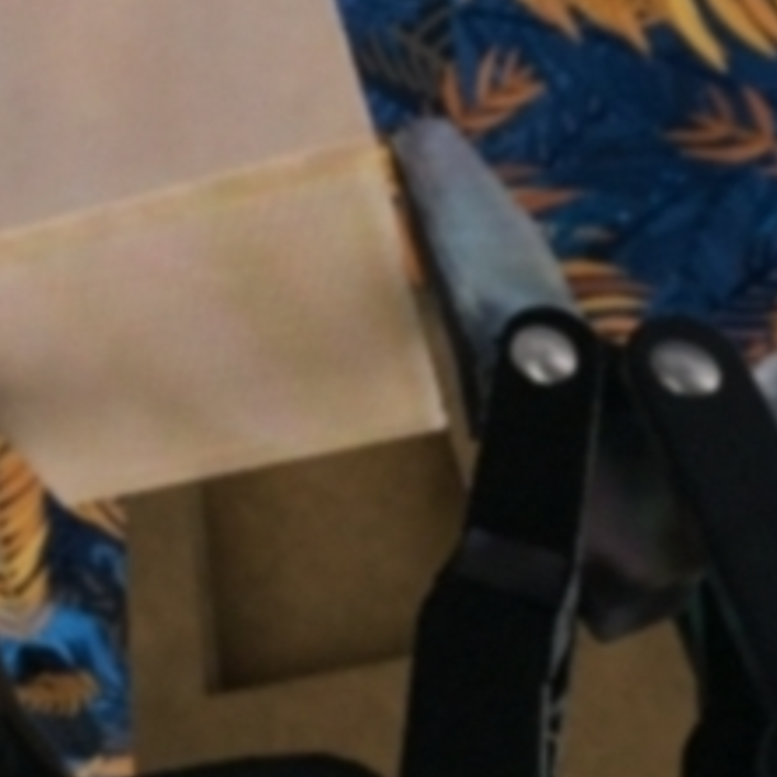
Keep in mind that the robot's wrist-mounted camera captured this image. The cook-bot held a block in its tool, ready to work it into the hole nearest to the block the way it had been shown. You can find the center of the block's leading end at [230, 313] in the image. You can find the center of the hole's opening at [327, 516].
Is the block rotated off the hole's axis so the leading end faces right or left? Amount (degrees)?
0 degrees
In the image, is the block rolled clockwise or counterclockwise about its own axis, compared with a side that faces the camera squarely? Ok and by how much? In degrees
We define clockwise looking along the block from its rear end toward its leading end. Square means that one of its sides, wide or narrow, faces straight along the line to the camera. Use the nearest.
Clockwise, 15 degrees
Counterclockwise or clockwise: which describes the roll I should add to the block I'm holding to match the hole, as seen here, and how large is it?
Counterclockwise, 2°.
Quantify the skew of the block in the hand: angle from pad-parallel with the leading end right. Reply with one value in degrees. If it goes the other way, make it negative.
1
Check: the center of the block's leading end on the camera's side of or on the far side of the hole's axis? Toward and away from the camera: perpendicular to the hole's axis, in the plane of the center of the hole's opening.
Far side
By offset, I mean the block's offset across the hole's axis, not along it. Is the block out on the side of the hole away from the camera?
Yes
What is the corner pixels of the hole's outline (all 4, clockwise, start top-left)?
[181, 424], [430, 364], [518, 636], [204, 697]
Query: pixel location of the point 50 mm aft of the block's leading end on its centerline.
[131, 102]
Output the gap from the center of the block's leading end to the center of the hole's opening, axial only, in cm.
6.96 cm
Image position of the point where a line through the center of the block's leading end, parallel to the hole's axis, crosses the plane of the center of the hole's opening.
[314, 493]
